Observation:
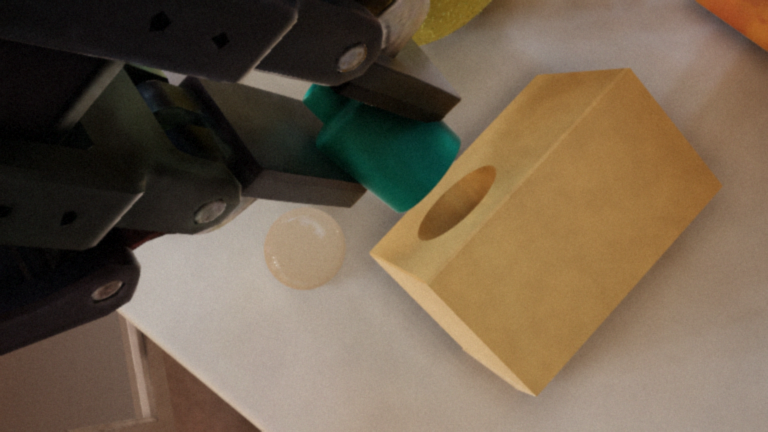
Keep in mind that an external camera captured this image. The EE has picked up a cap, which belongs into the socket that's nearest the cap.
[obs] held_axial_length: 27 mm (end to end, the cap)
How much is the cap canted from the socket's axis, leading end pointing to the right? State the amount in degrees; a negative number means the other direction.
5
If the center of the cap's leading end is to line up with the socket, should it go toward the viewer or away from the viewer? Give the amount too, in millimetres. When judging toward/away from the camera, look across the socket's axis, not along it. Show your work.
Leading end at (429, 175), socket at (456, 202)
Gap along the axis ≈ 9.7 mm
Pushed straight in, it lands at (462, 211)
Its miss has a component of 10.8 px toward the viewer
Scale that way ≈ 1.8 px/mm
Offset = 10.8 / 1.8 = 6.0 mm
Final answer: 6.0 mm away
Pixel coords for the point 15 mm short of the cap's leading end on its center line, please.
(370, 123)
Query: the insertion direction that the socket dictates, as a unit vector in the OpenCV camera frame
[0.66, 0.69, 0.30]
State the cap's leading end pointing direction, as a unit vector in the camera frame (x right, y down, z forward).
[0.73, 0.62, 0.27]
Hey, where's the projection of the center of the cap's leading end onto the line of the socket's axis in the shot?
(424, 168)
